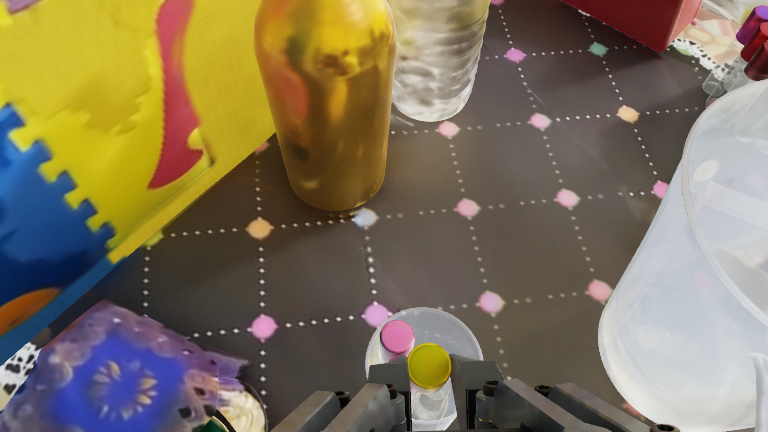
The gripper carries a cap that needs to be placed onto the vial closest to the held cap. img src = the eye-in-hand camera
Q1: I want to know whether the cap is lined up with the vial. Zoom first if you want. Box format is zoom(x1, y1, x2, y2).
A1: zoom(350, 292, 490, 432)
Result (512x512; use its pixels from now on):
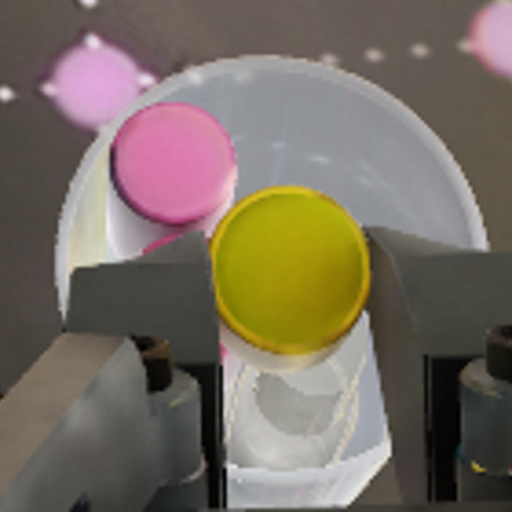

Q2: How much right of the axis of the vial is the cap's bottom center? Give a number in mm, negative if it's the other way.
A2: -5.6

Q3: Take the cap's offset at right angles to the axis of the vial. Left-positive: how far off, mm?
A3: 5.6 mm

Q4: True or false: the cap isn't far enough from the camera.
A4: True

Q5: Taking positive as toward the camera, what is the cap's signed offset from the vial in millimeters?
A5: +6.1 mm

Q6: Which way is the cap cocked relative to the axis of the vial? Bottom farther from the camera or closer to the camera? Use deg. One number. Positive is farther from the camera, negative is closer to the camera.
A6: 11

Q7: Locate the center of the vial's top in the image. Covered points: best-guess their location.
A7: (317, 344)

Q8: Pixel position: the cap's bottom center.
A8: (281, 294)

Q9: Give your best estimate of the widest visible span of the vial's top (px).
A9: 104 px

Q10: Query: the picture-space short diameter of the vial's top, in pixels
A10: 97 px

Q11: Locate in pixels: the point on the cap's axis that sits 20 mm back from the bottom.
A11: (288, 271)

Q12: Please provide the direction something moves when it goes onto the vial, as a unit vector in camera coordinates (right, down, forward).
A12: [-0.02, 0.52, 0.85]

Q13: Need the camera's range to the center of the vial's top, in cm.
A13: 28.0 cm

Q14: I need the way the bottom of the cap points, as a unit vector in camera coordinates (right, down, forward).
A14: [0.03, 0.36, 0.93]

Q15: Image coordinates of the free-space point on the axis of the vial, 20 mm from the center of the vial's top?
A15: (333, 296)

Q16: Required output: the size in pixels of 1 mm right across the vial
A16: 8.2

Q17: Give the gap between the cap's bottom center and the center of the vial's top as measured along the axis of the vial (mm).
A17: 33.9 mm

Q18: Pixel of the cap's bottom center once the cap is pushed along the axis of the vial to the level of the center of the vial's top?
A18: (259, 375)
